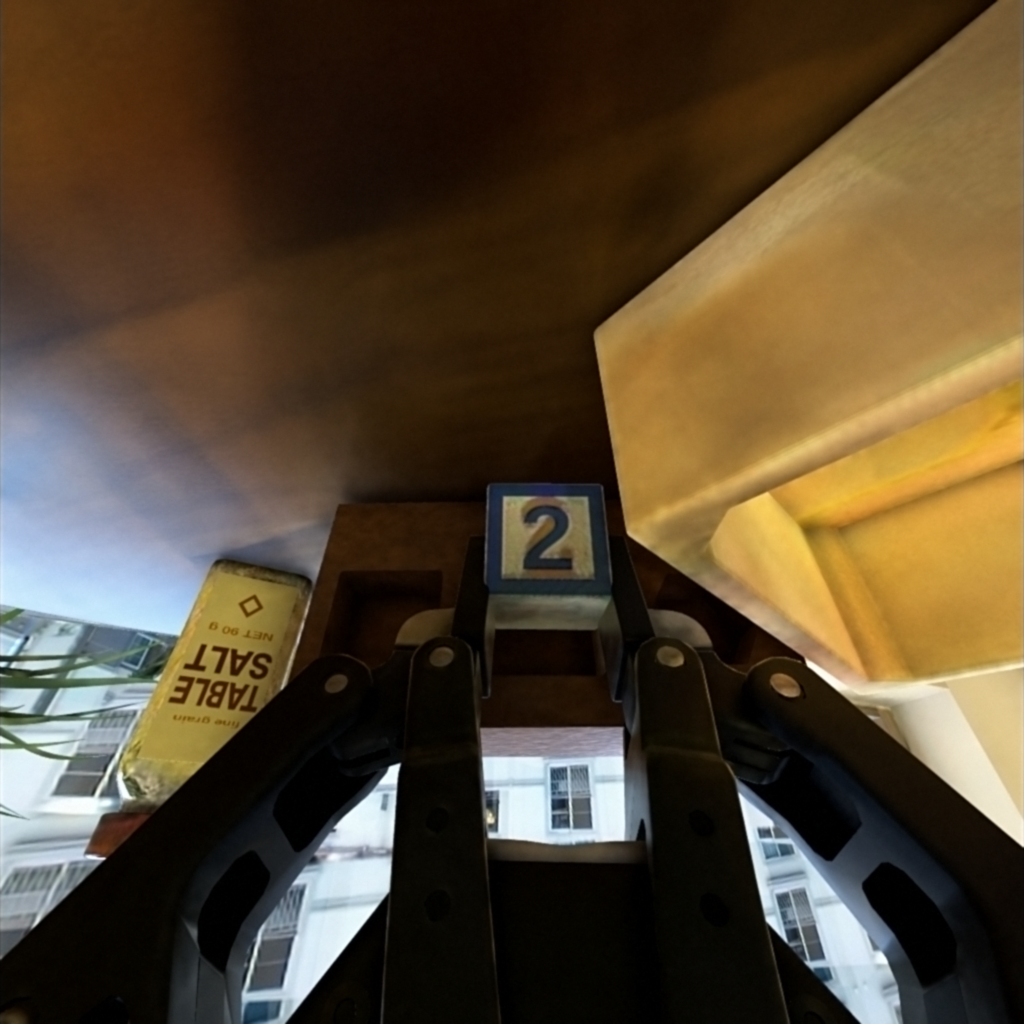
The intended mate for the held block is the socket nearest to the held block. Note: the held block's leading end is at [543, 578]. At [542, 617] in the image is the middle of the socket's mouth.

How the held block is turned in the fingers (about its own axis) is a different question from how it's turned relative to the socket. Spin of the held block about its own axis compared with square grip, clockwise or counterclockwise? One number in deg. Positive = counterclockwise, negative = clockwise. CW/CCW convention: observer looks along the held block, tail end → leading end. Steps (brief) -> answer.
Across its leading end, its midline runs from [493, 578] to [593, 578]
Square in the fingers, that would run from [493, 578] to [593, 578]
So it's rolled about 0°
Final answer: 0
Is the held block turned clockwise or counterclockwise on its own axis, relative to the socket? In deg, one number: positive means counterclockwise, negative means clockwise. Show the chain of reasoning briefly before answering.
Across its leading end, its midline runs from [493, 578] to [593, 578]
Matched to the socket, that would run from [493, 579] to [593, 578]
So it's rolled about 1° clockwise
Final answer: -1
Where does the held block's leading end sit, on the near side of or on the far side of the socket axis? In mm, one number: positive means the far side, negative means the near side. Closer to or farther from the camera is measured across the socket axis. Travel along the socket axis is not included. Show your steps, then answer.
Leading end at [543, 578], socket at [542, 617]
Gap along the axis ≈ 9.6 mm
Pushed straight in, it lands at [542, 593]
Its miss has a component of 23.9 px to the far side
Scale that way ≈ 2.95 px/mm
Offset = 23.9 / 2.95 = 8.1 mm
Final answer: 8.1
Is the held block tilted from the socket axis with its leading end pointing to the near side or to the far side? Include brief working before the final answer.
Leading end at [543, 578]
20 mm back along its center line: [546, 552]
If it were straight, that would be at [545, 541]
The difference has a component of 10.1 px to the near side
At about 3.19 px/mm, that's 10.1 / 3.19 = 3.2 mm
Its tail end leans asin(3.2 / 20) = 9° that way, so its leading end points to the far side
Final answer: Far side
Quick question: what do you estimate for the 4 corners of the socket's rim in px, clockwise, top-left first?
[488, 568], [593, 567], [606, 675], [484, 676]
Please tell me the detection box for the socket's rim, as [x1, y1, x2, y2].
[484, 567, 606, 676]
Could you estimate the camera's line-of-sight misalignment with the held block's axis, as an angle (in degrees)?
20
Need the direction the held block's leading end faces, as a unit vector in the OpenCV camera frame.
[0.02, 0.47, 0.88]
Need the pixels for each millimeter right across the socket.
3.3
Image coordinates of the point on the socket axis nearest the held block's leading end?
[543, 603]
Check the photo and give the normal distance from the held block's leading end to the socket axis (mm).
8.1
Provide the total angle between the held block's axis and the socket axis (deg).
9
